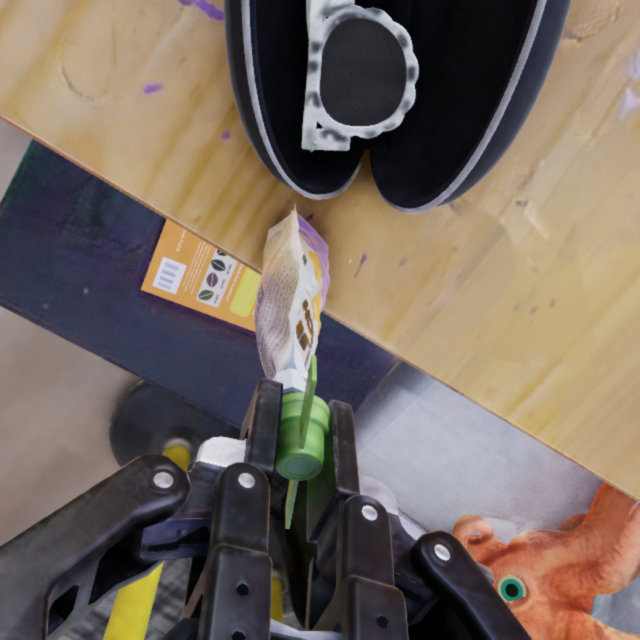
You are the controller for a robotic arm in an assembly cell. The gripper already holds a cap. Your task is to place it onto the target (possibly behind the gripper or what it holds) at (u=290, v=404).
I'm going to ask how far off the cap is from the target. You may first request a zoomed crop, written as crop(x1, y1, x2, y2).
crop(210, 360, 350, 500)
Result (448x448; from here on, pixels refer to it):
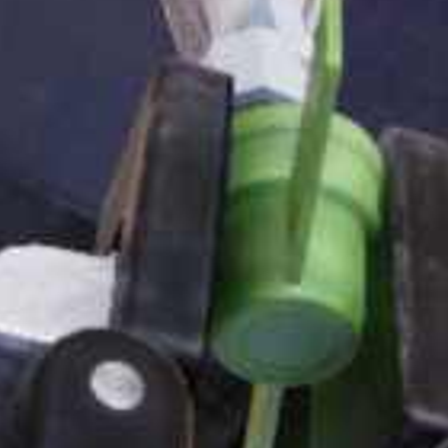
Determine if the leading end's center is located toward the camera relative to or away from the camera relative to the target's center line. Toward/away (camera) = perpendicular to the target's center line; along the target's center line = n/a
Toward
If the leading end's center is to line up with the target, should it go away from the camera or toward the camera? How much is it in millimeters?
Away, 1.7 mm
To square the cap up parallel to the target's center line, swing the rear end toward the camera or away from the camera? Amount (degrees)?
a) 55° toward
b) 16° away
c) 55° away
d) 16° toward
d
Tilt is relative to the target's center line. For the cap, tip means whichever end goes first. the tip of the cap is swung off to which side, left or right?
right
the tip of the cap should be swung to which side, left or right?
left
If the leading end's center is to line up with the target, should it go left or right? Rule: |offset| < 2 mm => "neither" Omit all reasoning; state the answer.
Left
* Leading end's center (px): (285, 168)
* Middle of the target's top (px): (257, 142)
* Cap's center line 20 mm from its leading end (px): (287, 345)
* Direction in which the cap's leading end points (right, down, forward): [-0.04, -0.64, 0.77]
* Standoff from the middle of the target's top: 7.5 mm
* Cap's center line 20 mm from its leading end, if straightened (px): (295, 298)
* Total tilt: 16°
